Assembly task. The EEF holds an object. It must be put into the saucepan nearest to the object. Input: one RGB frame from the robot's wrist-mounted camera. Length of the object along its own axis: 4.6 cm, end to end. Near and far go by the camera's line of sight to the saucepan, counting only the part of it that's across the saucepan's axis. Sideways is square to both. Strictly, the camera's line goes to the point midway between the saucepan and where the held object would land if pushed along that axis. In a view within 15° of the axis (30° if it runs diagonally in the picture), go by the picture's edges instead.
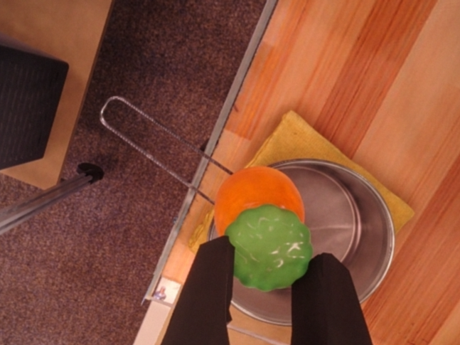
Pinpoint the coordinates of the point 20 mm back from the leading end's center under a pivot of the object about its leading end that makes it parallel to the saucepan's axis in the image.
(261, 222)
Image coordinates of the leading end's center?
(257, 207)
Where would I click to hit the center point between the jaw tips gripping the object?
(262, 255)
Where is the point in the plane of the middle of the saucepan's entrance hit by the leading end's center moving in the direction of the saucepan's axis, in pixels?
(254, 196)
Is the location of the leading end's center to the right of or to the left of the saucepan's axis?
left
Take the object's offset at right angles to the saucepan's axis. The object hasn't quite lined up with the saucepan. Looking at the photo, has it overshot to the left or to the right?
It has overshot to the left.
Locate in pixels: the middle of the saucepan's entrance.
(300, 250)
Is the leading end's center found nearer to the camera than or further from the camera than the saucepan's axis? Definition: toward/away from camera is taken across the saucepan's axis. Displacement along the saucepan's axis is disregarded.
nearer
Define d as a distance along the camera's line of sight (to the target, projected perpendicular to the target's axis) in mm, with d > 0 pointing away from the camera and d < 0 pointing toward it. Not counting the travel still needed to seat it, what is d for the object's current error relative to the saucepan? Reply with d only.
-36.1
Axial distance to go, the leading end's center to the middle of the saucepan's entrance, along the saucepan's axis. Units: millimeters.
18.2 mm
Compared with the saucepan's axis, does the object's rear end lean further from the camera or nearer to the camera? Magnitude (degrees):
5° further
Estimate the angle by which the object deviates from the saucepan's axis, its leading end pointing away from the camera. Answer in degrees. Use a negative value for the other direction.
-5
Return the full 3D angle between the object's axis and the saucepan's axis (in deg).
5
